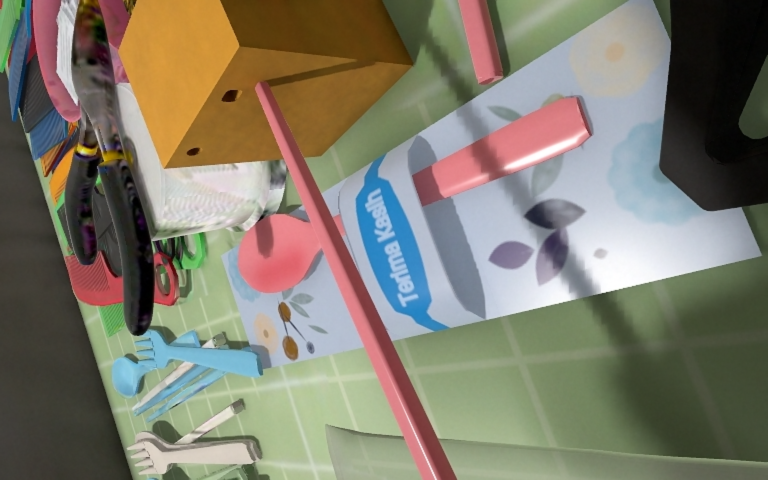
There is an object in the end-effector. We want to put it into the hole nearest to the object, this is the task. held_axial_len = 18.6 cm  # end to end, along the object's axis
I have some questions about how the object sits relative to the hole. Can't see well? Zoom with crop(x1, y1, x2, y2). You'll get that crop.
crop(190, 40, 350, 200)
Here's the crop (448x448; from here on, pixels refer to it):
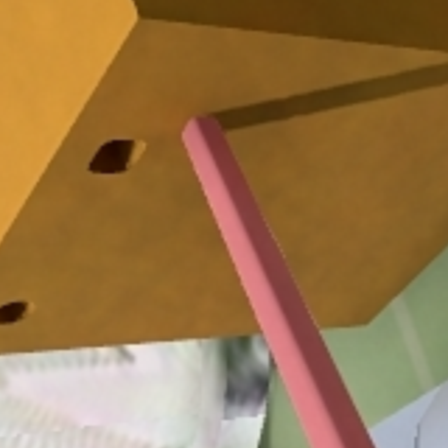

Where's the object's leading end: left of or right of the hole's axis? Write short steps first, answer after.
Leading end at (199, 128), hole at (117, 156)
Gap along the axis ≈ 0.2 mm
Pushed straight in, it lands at (198, 126)
Its miss has a component of 87.0 px right
Scale that way ≈ 10.86 px/mm
Offset = 87.0 / 10.86 = 8.0 mm
Answer: right

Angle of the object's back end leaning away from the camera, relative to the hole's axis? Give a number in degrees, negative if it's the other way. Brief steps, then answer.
Leading end at (199, 128)
30 mm back along its center line: (322, 397)
If it were straight, that would be at (323, 411)
The difference has a component of 11.3 px towards the camera
At about 3.66 px/mm, that's 11.3 / 3.66 = 3.1 mm
Its back end leans asin(3.1 / 30) = 6° that way, so its leading end points away from the camera
Answer: -6
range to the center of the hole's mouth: 13.9 cm
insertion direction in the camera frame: [-0.41, -0.90, 0.16]
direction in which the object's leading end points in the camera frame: [-0.42, -0.87, 0.26]
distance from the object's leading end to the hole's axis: 8.0 mm
